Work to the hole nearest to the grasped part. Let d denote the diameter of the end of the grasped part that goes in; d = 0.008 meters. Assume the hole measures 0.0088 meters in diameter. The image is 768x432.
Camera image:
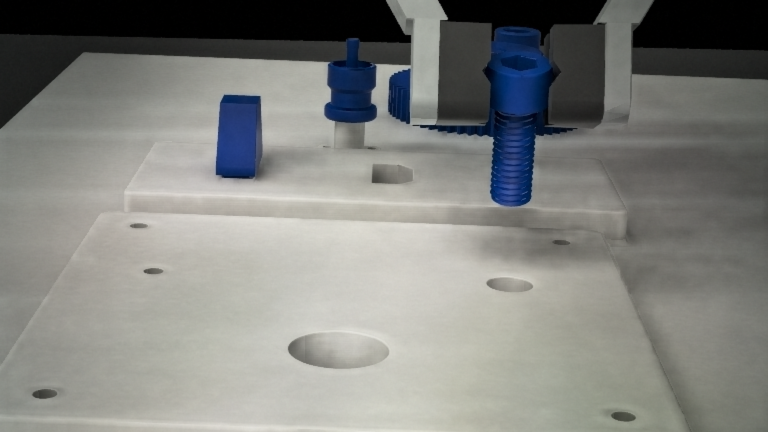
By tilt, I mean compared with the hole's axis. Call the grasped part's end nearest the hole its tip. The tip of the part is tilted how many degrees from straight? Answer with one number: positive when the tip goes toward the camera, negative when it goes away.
-11°
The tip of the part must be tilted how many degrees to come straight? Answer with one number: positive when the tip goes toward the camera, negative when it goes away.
+11°
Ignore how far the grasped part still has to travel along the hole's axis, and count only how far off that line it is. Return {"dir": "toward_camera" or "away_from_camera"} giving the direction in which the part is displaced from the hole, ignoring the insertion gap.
{"dir": "away_from_camera"}
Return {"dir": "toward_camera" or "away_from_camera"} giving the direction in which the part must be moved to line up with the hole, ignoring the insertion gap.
{"dir": "toward_camera"}
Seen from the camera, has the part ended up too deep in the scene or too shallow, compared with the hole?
Too deep
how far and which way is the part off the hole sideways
1.0 mm left
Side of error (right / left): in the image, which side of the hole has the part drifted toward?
Left
